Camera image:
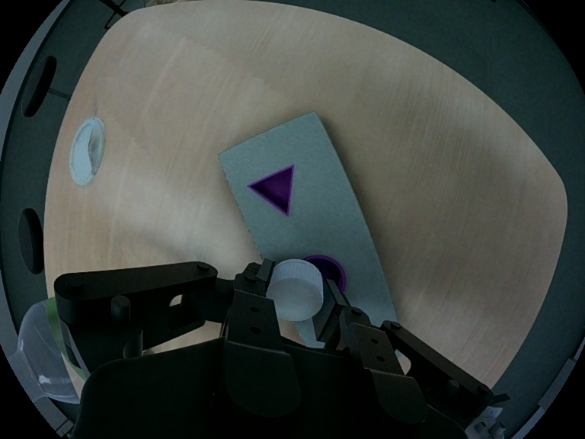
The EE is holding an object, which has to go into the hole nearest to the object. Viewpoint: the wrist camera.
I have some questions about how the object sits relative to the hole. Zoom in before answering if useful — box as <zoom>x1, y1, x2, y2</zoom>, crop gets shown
<zoom>200, 190, 360, 350</zoom>
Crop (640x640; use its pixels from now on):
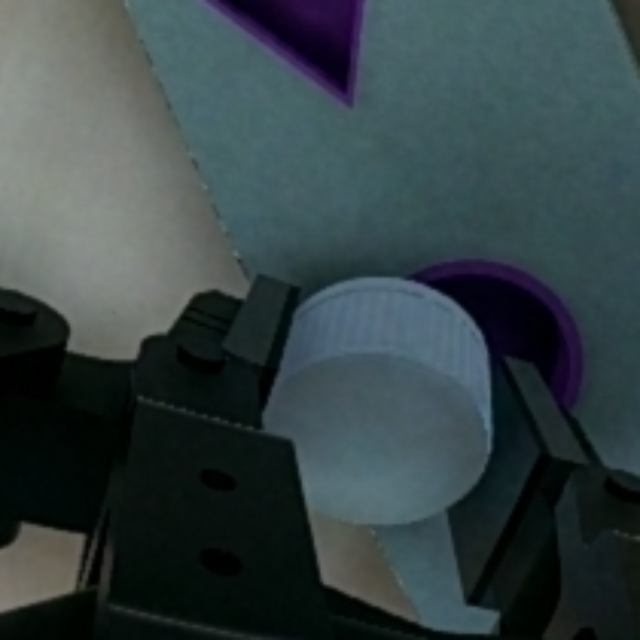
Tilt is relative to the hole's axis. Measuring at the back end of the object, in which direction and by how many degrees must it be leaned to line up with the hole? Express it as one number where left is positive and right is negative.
-3°
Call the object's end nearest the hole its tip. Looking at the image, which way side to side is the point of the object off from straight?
Right
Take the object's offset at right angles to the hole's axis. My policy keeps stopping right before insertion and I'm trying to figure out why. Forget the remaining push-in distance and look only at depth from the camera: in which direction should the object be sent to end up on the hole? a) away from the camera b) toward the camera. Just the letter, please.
a
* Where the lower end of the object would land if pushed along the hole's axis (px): (384, 344)
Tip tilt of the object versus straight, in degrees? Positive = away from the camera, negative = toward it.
-14°
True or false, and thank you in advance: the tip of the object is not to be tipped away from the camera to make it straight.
False
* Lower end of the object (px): (382, 368)
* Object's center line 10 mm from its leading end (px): (377, 410)
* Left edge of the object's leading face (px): (277, 368)
